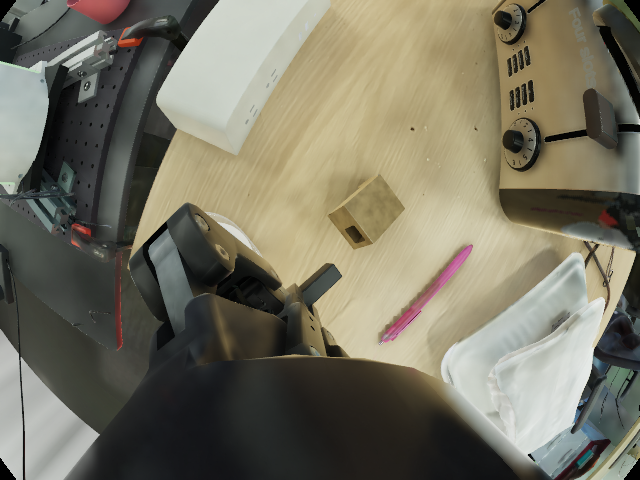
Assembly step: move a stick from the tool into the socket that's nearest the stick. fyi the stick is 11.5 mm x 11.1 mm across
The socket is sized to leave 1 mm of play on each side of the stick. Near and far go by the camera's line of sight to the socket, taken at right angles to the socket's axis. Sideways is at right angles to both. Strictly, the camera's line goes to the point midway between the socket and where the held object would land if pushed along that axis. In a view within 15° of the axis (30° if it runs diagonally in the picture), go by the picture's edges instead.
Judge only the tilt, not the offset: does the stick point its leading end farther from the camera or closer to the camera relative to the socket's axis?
closer

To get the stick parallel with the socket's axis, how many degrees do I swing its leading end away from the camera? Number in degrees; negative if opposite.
5

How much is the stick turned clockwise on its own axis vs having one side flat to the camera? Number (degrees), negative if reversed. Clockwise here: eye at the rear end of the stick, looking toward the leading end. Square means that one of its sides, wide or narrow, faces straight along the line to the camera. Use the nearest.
22

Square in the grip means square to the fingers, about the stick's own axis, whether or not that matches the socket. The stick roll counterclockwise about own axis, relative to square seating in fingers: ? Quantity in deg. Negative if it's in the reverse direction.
-7
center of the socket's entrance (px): [354, 234]
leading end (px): [334, 269]
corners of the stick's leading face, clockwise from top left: [326, 262], [333, 262], [343, 276], [335, 275]
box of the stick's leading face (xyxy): [326, 262, 343, 276]
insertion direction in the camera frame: [0.66, -0.60, 0.44]
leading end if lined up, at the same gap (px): [327, 261]
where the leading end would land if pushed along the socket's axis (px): [361, 241]
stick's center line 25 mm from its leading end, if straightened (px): [308, 295]
